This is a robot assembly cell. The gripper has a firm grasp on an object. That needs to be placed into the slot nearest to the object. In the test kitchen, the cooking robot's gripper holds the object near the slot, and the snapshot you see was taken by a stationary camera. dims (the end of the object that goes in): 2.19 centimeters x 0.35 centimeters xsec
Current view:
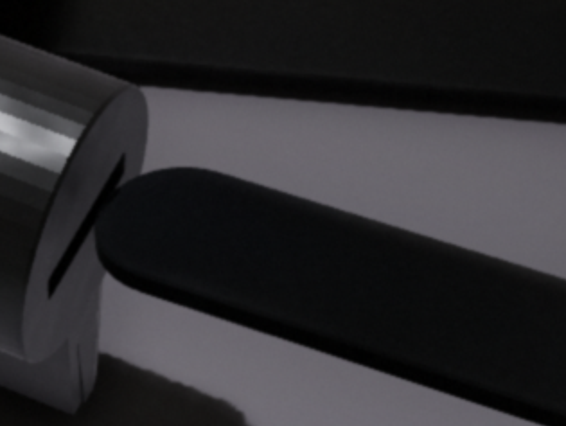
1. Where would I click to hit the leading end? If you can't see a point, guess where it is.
(105, 207)
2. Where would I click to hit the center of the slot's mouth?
(86, 225)
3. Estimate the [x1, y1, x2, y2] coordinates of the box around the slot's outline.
[47, 150, 124, 302]
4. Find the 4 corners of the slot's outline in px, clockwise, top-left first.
(124, 150), (124, 172), (48, 302), (47, 280)
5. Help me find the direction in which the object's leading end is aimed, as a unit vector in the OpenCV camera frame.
[-0.86, -0.28, 0.42]
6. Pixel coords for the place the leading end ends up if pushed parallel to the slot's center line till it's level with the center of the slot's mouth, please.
(80, 197)
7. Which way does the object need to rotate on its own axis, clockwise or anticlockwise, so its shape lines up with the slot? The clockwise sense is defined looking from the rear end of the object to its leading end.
Anticlockwise
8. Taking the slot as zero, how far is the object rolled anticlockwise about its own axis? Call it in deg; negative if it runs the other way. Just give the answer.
-10
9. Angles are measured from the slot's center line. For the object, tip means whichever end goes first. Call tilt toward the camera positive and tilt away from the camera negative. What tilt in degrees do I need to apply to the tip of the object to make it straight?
+9°
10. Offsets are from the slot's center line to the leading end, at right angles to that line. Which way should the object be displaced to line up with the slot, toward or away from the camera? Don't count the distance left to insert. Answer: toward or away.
away
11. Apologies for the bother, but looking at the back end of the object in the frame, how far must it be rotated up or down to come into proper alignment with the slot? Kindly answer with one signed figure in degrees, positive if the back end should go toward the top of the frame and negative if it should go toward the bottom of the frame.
-3°
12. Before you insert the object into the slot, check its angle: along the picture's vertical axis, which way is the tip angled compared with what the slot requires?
Down
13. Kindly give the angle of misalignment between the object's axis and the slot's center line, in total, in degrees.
9 deg
